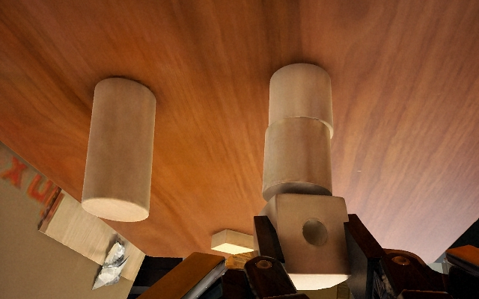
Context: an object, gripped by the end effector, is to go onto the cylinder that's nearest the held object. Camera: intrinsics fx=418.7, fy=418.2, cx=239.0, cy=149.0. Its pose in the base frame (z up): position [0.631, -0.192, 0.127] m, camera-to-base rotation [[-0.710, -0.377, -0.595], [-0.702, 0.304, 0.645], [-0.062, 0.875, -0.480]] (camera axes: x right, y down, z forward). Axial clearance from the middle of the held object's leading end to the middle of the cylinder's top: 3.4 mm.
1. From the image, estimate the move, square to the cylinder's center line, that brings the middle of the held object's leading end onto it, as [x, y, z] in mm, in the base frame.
[2.5, -1.6, 0.0]
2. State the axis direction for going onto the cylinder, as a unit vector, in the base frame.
[0.00, 0.00, -1.00]
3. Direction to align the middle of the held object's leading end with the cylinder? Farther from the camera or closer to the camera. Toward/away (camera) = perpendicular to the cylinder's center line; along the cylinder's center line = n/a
closer
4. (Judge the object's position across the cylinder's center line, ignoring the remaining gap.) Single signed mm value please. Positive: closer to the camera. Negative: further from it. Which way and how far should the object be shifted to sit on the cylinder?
3.0
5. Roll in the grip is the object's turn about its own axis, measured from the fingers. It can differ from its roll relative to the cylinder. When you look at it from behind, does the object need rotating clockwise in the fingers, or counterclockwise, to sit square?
counterclockwise
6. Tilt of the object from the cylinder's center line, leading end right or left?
left
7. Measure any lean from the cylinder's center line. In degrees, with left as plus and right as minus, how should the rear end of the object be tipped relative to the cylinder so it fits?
+5°
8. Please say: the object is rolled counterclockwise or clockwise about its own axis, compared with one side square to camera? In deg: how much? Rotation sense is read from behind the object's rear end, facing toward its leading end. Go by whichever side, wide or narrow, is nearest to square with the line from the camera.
clockwise, 22°
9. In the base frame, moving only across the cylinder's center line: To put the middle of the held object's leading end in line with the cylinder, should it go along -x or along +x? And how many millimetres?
+x, 2.5 mm
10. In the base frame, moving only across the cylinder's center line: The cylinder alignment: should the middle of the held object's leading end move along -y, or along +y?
-y
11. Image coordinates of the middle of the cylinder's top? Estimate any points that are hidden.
(296, 196)
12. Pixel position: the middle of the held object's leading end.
(297, 207)
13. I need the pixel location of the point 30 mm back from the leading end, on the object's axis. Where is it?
(305, 282)
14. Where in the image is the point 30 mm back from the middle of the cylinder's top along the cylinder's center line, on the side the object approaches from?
(297, 271)
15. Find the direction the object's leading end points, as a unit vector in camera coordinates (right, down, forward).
[-0.03, -0.88, 0.48]
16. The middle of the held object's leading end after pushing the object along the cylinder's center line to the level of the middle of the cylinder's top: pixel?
(297, 199)
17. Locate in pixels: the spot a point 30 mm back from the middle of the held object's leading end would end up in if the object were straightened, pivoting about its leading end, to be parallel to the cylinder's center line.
(297, 282)
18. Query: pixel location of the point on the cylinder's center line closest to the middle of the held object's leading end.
(296, 204)
